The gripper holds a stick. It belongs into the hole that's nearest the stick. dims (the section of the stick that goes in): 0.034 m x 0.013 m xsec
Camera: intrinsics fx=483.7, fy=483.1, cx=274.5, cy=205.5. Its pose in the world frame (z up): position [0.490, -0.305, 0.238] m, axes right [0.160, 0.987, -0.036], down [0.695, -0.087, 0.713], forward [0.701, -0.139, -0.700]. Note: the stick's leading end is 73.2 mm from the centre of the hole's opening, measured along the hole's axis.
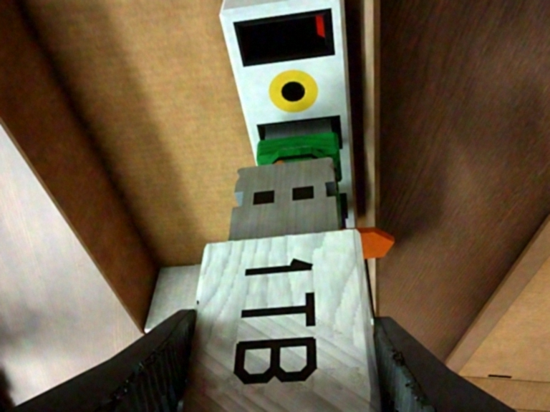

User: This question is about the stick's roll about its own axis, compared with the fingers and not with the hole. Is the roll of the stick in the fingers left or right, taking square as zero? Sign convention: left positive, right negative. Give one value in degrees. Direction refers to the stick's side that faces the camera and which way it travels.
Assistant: 7

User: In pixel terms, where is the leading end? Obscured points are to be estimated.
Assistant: [287, 173]

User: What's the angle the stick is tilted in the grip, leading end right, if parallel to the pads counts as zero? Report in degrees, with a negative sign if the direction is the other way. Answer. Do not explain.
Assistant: 0

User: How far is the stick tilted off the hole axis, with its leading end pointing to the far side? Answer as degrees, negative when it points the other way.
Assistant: 1

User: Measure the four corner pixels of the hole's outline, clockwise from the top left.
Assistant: [238, 25], [327, 13], [330, 51], [246, 62]

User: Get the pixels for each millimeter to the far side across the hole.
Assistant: 2.1

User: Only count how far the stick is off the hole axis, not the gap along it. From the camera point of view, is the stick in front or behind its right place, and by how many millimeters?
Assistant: Behind, 15.2 mm

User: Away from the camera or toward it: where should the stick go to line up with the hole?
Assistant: Toward it

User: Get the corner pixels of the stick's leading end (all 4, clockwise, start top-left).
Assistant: [238, 166], [331, 155], [335, 181], [246, 191]

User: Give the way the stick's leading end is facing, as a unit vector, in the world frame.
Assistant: [0.01, -0.01, -1.00]

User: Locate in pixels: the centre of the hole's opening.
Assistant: [285, 38]

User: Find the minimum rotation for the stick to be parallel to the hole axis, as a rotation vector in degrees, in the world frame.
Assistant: [0, 1, 0]

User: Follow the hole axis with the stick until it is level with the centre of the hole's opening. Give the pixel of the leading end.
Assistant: [290, 69]

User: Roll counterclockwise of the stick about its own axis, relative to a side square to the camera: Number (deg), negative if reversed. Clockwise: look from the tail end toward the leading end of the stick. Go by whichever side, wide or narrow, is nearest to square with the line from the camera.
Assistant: 10

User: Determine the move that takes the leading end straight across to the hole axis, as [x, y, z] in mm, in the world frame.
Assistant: [-15.4, -0.1, 0.0]

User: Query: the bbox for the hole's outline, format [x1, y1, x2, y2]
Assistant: [238, 13, 330, 62]

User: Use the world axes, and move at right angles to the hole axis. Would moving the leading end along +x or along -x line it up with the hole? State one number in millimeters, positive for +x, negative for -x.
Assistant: -15.4

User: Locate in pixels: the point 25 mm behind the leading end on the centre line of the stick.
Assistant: [286, 224]
